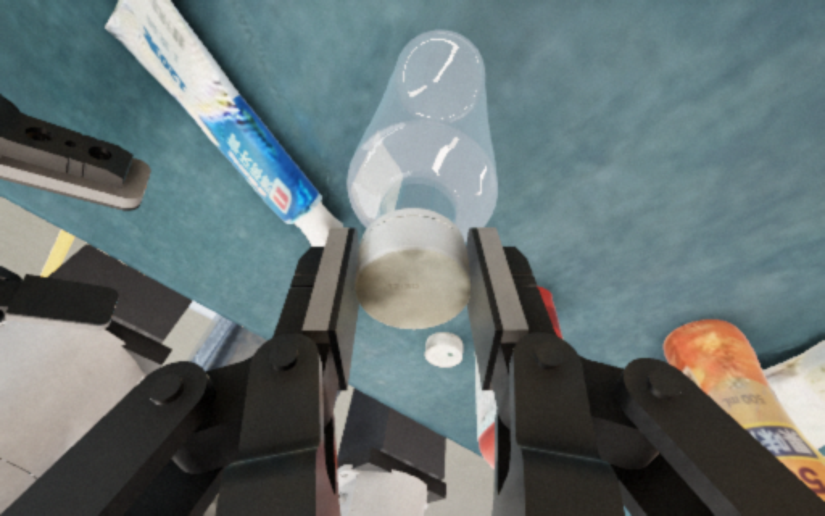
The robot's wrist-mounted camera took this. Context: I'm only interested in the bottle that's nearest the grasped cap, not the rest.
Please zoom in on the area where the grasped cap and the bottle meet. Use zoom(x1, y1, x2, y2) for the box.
zoom(320, 160, 500, 340)
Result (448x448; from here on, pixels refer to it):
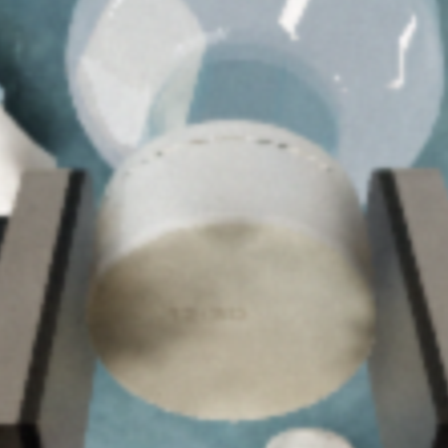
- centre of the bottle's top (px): (233, 199)
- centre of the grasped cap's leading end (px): (230, 227)
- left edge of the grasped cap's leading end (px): (97, 215)
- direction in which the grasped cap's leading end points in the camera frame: [-0.01, -0.66, 0.75]
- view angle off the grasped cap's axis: 40°
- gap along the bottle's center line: 0.6 cm
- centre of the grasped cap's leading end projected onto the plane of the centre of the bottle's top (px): (235, 197)
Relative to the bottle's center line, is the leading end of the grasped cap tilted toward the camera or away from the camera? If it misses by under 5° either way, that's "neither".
neither
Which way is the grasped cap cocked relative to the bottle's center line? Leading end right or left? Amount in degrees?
7° left
